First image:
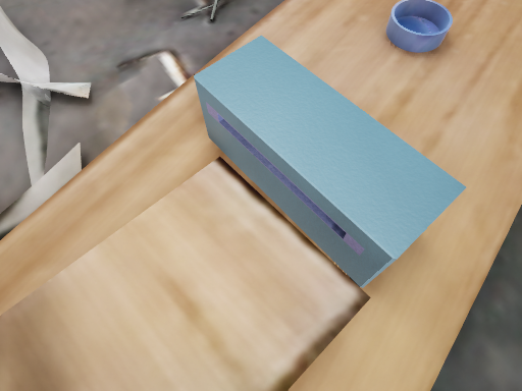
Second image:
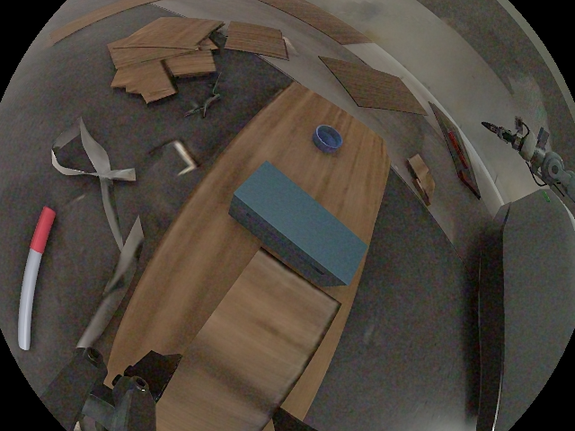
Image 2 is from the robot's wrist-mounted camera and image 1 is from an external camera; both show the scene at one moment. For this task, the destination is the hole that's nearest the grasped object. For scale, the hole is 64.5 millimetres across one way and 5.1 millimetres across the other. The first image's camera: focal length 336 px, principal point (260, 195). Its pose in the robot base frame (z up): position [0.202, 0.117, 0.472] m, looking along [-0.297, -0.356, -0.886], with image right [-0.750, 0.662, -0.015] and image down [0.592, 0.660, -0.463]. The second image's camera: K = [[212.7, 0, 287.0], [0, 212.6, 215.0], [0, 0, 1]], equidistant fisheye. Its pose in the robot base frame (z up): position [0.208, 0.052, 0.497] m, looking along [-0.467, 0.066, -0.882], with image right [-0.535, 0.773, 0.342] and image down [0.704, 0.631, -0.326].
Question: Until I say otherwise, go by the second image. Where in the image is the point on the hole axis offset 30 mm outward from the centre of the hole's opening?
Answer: (258, 283)

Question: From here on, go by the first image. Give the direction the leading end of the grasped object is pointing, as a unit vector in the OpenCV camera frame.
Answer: [0.74, -0.60, 0.32]

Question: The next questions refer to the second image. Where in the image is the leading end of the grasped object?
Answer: (302, 277)

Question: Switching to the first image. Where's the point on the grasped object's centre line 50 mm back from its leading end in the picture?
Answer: (143, 343)

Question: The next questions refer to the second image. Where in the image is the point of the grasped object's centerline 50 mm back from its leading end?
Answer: (256, 348)

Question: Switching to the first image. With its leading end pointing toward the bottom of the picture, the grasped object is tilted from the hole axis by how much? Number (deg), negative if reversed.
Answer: -1

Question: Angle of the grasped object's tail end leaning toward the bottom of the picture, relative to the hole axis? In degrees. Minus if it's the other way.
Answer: 1

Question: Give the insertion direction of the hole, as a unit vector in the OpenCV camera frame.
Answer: [0.75, -0.59, 0.30]

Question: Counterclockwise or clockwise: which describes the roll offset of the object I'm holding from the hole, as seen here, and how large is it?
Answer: Counterclockwise, 3°.

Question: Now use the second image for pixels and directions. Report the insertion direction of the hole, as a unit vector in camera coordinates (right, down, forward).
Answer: [0.53, -0.70, 0.47]

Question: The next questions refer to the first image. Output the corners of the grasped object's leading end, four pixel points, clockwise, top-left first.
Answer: (220, 156), (371, 297), (368, 299), (221, 161)

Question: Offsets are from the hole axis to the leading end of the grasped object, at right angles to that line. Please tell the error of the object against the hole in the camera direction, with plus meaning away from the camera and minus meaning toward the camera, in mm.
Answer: -13.8 mm

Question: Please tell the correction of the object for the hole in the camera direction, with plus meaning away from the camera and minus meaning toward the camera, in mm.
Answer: +13.8 mm

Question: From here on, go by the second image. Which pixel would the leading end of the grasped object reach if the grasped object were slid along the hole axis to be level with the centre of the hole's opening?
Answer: (313, 260)

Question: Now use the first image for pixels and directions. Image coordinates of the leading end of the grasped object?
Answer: (286, 220)

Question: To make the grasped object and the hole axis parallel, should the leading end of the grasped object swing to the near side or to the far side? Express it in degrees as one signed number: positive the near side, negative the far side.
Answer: 1

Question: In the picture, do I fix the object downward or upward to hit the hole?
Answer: Fix it upward in the picture.

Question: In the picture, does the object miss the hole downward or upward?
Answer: It misses downward in the picture.

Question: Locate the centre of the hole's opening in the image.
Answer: (275, 171)

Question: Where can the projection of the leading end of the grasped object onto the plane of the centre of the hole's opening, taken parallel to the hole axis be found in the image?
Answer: (316, 195)

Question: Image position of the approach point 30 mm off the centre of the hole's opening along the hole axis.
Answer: (206, 224)

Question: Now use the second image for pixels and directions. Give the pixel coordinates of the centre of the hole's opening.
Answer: (285, 245)

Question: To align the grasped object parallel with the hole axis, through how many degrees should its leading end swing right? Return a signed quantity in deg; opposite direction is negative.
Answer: 1

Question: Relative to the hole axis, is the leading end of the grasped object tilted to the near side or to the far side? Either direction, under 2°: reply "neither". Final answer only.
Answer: neither

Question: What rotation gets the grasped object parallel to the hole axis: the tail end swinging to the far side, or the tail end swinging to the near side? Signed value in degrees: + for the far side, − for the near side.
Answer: 1
